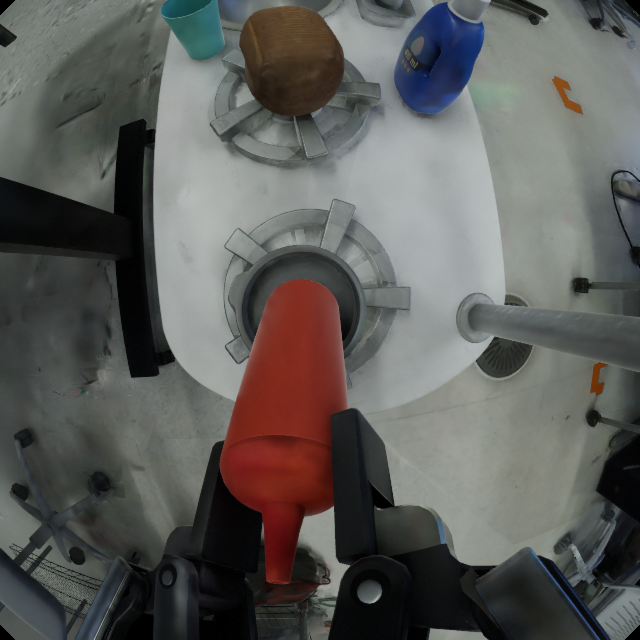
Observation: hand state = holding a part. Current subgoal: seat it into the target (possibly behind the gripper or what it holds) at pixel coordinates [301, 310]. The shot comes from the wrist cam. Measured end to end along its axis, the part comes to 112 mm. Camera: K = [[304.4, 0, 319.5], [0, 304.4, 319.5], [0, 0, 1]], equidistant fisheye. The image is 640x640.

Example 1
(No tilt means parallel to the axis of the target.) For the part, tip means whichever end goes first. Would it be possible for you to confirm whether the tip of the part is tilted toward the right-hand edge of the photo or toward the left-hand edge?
It is tilted toward the right-hand edge.
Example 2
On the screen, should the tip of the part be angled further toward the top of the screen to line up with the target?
No
